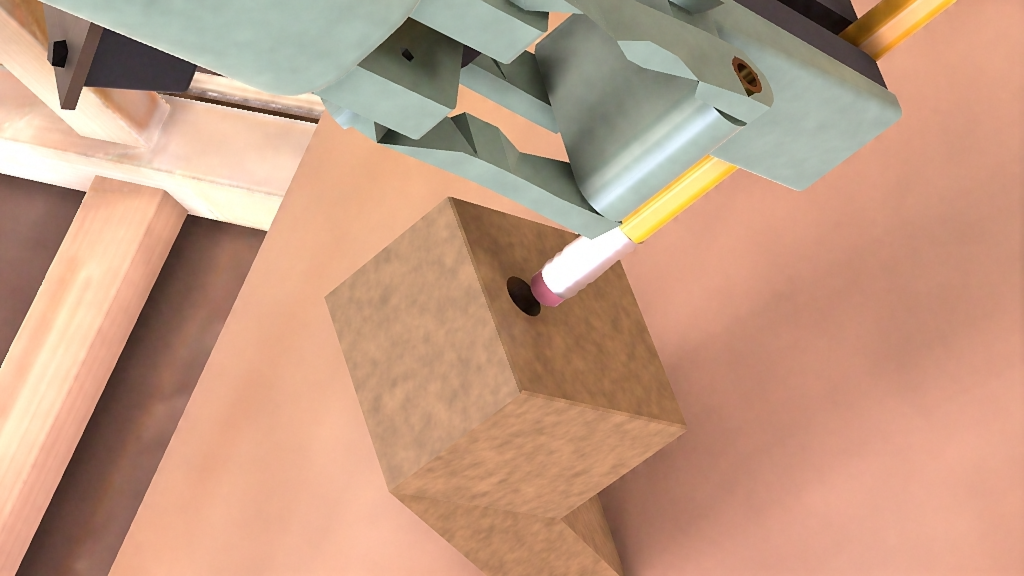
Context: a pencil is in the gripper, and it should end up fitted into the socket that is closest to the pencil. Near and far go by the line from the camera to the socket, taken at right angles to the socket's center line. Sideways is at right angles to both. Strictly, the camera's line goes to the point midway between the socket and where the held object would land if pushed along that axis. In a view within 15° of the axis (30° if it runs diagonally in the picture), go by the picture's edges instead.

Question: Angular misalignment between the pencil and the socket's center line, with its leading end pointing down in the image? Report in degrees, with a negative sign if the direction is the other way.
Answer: 0
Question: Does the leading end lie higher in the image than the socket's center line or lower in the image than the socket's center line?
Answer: Lower
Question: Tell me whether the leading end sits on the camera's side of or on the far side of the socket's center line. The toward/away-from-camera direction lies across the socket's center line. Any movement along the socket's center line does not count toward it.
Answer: Far side
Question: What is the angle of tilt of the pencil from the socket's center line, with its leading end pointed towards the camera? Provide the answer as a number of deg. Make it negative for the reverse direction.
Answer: 0
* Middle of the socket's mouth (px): (523, 296)
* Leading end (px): (540, 294)
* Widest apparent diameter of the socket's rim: 47 px
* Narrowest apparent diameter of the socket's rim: 23 px
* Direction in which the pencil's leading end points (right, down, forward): [-0.69, 0.54, 0.48]
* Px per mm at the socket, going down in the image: 5.7
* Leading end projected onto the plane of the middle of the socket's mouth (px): (530, 301)
